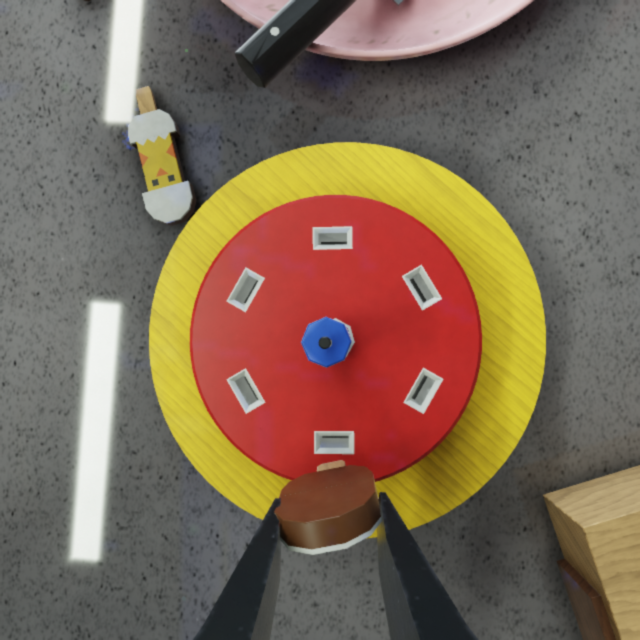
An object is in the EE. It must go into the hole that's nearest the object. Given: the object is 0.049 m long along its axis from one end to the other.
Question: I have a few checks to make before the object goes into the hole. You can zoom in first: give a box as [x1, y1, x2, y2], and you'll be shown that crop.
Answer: [280, 410, 380, 510]
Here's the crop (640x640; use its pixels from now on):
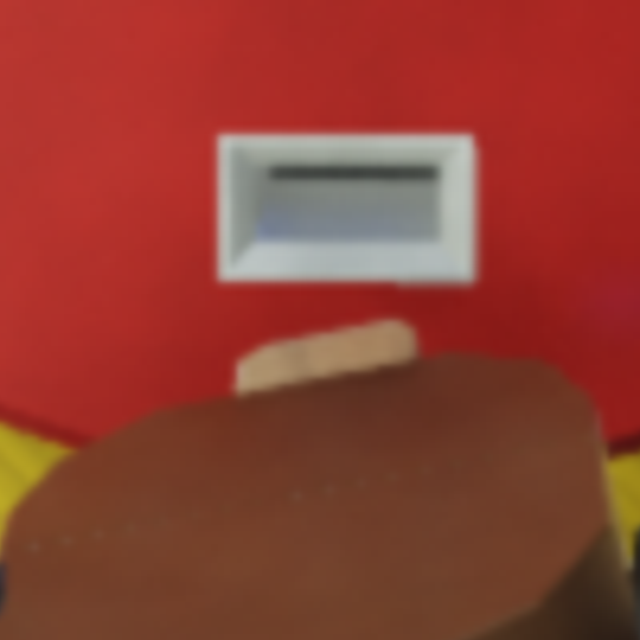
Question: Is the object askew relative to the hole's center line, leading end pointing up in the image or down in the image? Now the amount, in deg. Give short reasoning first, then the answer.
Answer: Leading end at [334, 344]
30 mm back along its center line: [313, 587]
If it were straight, that would be at [311, 527]
The difference has a component of 60.2 px down in the image
At about 24.21 px/mm, that's 60.2 / 24.21 = 2.5 mm
Its rear end leans asin(2.5 / 30) = 5° that way, so its leading end points up in the image
Final answer: 5 degrees up
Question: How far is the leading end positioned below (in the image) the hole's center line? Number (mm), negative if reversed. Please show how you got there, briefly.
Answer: Leading end at [334, 344], hole at [346, 208]
Gap along the axis ≈ 11.1 mm
Pushed straight in, it lands at [340, 292]
Its miss has a component of 84.5 px down in the image
Scale that way ≈ 18.44 px/mm
Offset = 84.5 / 18.44 = 4.6 mm
Final answer: 4.6
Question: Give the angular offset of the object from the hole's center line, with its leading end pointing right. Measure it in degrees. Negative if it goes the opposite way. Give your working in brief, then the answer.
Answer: Leading end at [334, 344]
30 mm back along its center line: [313, 587]
If it were straight, that would be at [311, 527]
The difference has a component of 2.2 px right
At about 23.93 px/mm, that's 2.2 / 23.93 = 0.1 mm
Its rear end leans asin(0.1 / 30) = 0° that way
Final answer: 0
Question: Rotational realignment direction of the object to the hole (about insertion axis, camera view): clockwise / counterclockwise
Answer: clockwise
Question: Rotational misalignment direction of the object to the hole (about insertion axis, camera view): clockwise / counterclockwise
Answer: counterclockwise
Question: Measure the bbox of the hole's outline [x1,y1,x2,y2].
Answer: [238, 153, 455, 263]
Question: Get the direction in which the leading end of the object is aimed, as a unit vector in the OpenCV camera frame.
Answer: [0.05, -0.05, 1.00]
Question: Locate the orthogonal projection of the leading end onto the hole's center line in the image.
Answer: [340, 254]
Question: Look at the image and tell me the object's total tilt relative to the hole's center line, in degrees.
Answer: 5
